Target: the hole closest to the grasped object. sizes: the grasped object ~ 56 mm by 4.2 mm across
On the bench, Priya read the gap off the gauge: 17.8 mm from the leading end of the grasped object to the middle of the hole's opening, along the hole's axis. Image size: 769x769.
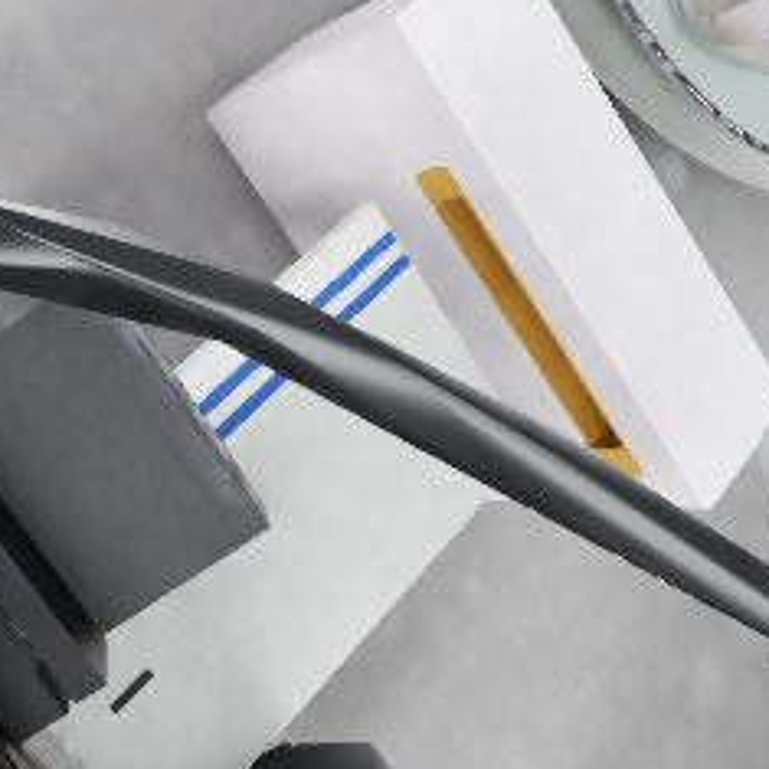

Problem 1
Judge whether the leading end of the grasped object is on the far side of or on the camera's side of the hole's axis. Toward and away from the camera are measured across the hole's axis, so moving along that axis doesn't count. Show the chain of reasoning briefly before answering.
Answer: Leading end at (448,328), hole at (530,327)
Gap along the axis ≈ 17.8 mm
Pushed straight in, it lands at (505,271)
Its miss has a component of 24.2 px towards the camera
Scale that way ≈ 3.09 px/mm
Offset = 24.2 / 3.09 = 7.8 mm
Answer: camera's side

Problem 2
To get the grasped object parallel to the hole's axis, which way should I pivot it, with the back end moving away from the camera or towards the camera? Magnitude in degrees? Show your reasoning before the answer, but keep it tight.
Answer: If it were straight, the grasped object would be seen about 57° from end-on
It's seen about 58° from end-on
Its back end leans 58 - 57 = 1° away from the camera, so its leading end points towards the camera
Answer: towards, 1°
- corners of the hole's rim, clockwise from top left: (433,203), (461,195), (625,449), (593,449)
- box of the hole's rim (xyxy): [433, 195, 625, 449]
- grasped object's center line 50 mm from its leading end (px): (263,515)
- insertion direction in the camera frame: [0.66, -0.57, 0.48]
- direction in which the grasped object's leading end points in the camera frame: [0.67, -0.58, 0.47]
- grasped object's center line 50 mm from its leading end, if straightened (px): (265,514)
